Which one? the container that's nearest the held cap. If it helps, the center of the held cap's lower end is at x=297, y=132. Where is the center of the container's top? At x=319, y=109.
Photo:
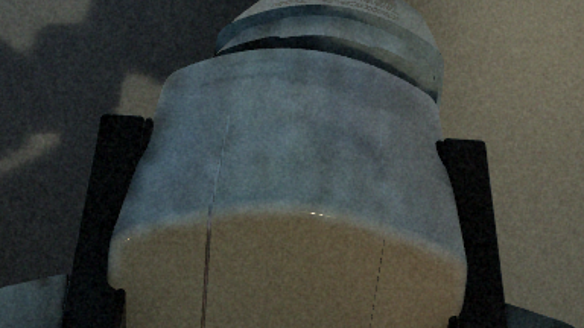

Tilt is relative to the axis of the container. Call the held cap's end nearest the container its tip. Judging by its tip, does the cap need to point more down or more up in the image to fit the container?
down
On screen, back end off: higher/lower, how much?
Lower, 16°
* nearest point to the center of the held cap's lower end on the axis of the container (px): x=317, y=117
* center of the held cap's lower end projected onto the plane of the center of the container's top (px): x=300, y=124
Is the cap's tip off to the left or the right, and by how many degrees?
The left, 3°
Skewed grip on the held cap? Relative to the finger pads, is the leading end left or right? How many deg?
1° right
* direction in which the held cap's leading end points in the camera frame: [0.01, -0.45, 0.89]
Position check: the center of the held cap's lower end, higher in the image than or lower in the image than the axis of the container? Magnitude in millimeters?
2.6 mm lower
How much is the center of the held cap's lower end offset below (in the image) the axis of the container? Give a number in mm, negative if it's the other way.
+2.6
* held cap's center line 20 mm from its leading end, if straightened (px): x=288, y=162
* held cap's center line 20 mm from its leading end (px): x=295, y=198
